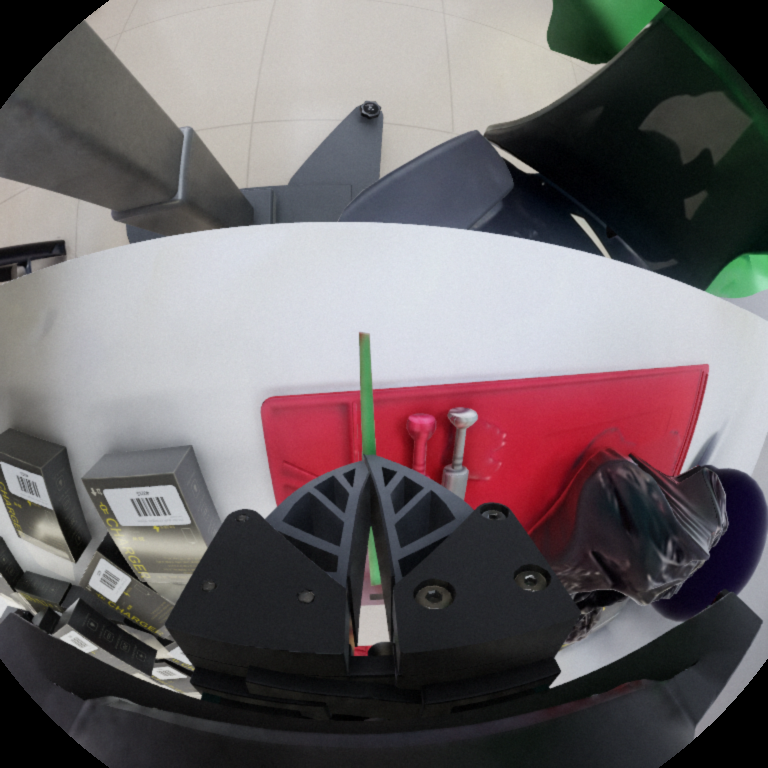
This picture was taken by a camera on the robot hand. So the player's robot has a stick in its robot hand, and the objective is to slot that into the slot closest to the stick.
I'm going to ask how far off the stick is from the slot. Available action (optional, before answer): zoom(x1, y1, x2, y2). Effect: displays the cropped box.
zoom(330, 540, 430, 640)
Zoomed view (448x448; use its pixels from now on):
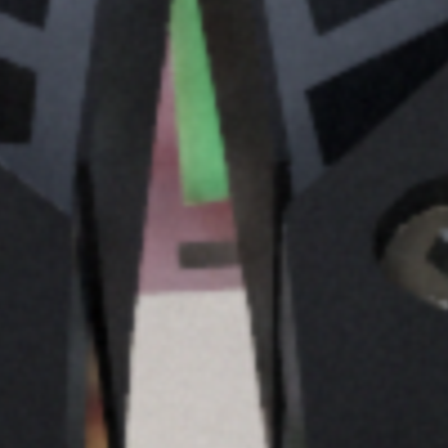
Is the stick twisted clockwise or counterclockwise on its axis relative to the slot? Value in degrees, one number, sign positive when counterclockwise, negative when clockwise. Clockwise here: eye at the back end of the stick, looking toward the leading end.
-1
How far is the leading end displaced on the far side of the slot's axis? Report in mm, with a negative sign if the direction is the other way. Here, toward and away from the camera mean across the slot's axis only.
6.2
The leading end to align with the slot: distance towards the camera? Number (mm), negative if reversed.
6.2
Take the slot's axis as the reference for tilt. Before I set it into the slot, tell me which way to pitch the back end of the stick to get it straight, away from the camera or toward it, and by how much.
Away from the camera by 2°
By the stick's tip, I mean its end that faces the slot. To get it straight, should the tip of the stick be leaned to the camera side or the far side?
Lean it 2° to the camera side.
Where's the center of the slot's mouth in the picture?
(214, 254)
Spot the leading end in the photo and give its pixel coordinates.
(210, 199)
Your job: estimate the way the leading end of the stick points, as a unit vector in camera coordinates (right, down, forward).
[0.02, 0.94, 0.33]
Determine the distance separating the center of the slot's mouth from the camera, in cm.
17.3 cm
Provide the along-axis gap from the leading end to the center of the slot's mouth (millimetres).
2.6 mm
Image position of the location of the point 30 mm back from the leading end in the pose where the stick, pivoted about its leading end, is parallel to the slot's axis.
(197, 24)
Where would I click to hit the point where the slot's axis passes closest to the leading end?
(213, 241)
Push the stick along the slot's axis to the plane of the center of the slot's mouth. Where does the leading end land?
(211, 212)
